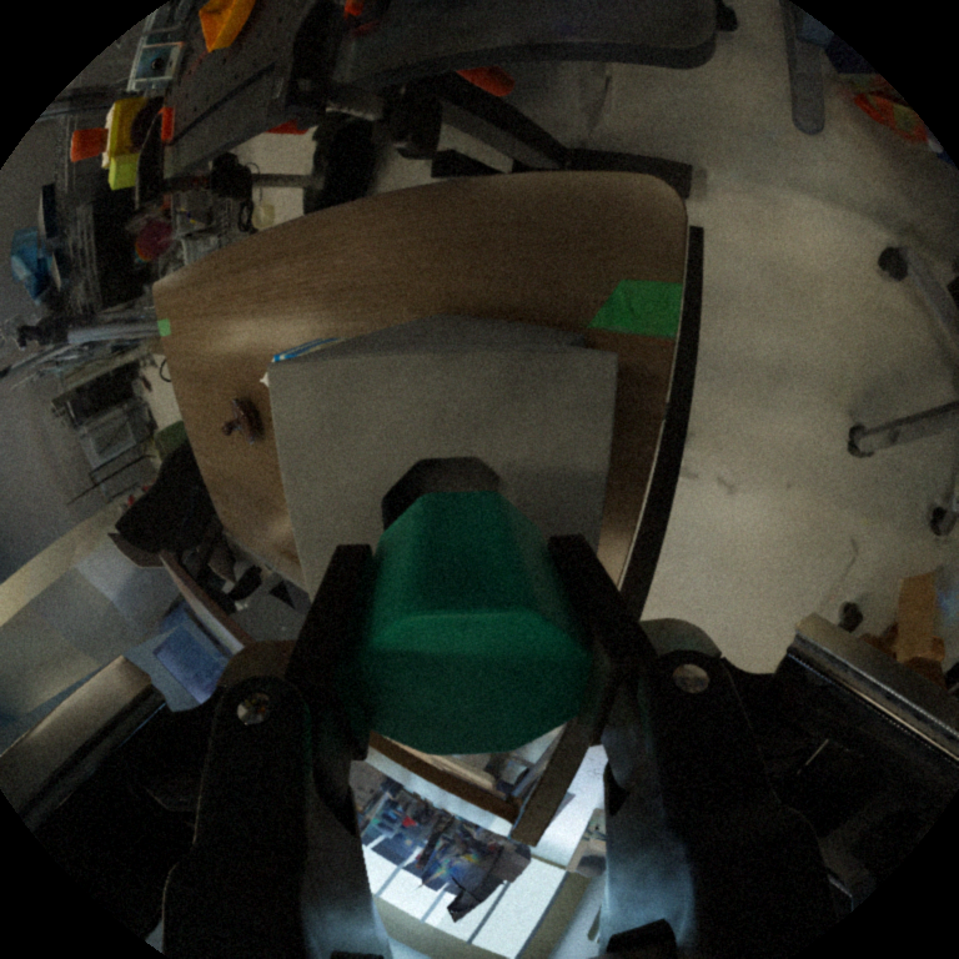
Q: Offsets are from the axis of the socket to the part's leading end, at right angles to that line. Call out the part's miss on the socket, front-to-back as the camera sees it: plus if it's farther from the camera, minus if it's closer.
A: -3.1 mm
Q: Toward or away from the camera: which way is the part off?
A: Toward the camera
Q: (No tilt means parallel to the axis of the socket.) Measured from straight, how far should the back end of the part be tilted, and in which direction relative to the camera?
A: 2°, away from the camera
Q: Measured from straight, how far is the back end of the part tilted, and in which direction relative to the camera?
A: 2°, toward the camera
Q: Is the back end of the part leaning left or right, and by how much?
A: Left, 5°
